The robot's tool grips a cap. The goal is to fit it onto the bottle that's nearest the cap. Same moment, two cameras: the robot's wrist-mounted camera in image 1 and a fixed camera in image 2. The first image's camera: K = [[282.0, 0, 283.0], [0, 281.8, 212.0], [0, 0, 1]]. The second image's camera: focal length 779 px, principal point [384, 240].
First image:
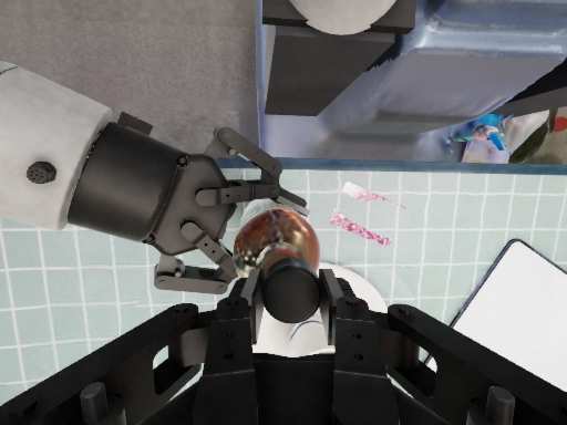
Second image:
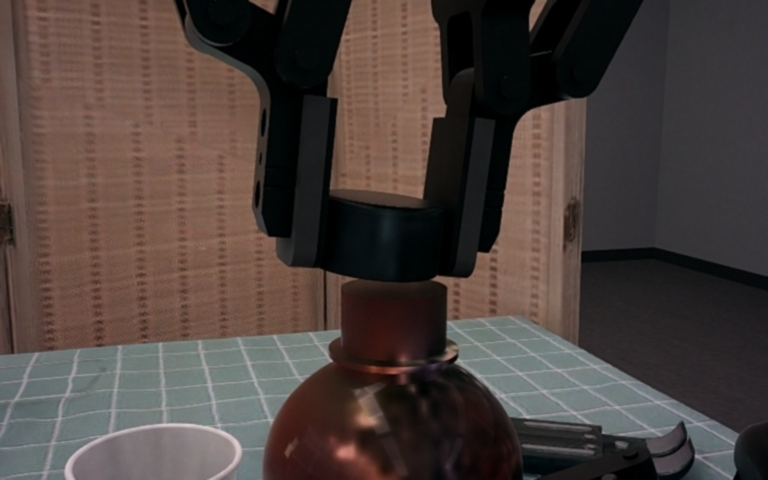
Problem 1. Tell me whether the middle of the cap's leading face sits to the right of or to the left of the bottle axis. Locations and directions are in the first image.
right
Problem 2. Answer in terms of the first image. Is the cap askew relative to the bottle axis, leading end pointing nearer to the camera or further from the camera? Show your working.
If it were straight, the cap would be seen about 23° from end-on
It's seen about 20° from end-on
Its rear end leans 23 - 20 = 3° nearer to the camera, so its leading end points further from the camera
Answer: further
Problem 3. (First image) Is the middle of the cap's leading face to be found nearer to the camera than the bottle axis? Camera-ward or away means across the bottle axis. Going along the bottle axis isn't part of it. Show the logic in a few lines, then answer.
The first image: leading end at [291, 284], bottle at [282, 275]
The second image: leading end at [372, 266], bottle at [394, 287]
Let g be the gap along the axis, d the offset away from the first image's camera, and s the offset to the right in the first image
s ≈ 3.2 mm
In the first image it looks 5.7 mm out along the axis: 0.36 g + 0.93 d - 0.02 s = 5.7
In the second image it looks 4.7 mm out along the axis: 0.98 g + 0.18 d - 0.12 s = 4.7
Solving: g = 4.4 mm, d = 4.5 mm
Answer: no
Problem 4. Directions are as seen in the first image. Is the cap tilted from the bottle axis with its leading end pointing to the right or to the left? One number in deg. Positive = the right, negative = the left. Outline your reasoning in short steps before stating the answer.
Leading end at [291, 284]
10 mm back along its center line: [291, 291]
If it were straight, that would be at [293, 292]
The difference has a component of 1.7 px to the left
At about 1.93 px/mm, that's 1.7 / 1.93 = 0.9 mm
Its rear end leans asin(0.9 / 10) = 5° that way, so its leading end points to the right
Answer: +5
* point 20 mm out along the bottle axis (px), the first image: [286, 290]
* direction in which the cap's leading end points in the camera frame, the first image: [0.01, -0.10, 1.00]
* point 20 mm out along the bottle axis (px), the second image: [395, 202]
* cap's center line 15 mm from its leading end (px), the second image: [380, 204]
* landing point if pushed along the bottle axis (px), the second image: [372, 284]
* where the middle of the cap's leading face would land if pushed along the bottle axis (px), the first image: [290, 281]
